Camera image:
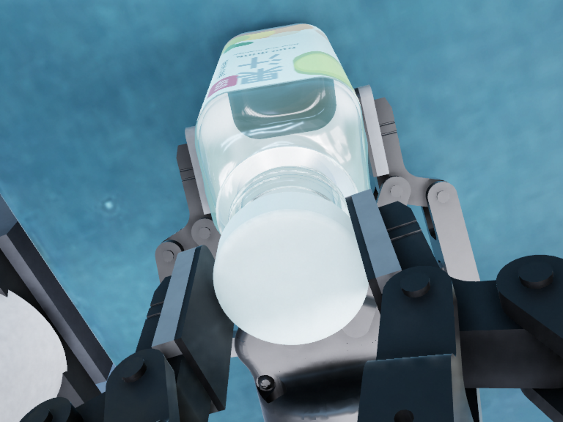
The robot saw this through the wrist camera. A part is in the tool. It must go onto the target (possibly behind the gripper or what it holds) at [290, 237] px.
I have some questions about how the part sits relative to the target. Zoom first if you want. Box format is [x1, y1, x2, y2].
[160, 140, 370, 350]
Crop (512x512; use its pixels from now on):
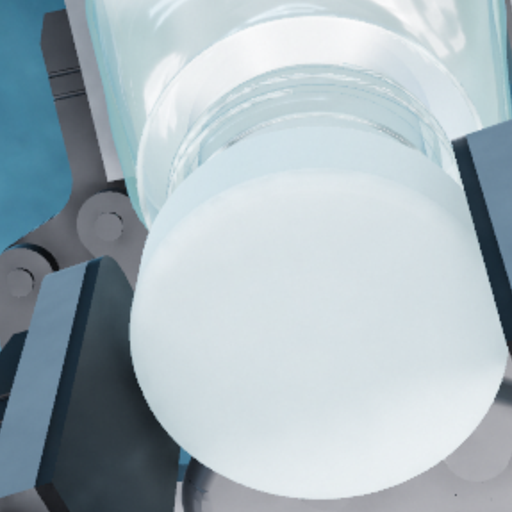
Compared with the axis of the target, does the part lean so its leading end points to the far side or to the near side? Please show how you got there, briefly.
If it were straight, the part would be seen about 33° from end-on
It's seen about 29° from end-on
Its tail end leans 33 - 29 = 4° to the near side, so its leading end points to the far side
Final answer: far side
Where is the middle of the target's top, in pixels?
(316, 237)
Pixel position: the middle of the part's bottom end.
(319, 292)
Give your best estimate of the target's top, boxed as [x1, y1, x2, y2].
[177, 111, 454, 351]
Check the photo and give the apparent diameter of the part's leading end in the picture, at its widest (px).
359 px
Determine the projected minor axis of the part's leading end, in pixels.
315 px
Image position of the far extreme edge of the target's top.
(323, 352)
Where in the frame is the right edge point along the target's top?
(457, 229)
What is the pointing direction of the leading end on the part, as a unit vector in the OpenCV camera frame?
[0.01, -0.41, 0.91]
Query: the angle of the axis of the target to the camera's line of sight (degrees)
31°
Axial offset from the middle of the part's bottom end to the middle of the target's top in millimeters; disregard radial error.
11.4 mm
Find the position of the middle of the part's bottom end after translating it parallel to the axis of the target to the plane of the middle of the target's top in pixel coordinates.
(316, 238)
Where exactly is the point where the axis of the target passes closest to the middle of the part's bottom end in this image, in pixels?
(319, 290)
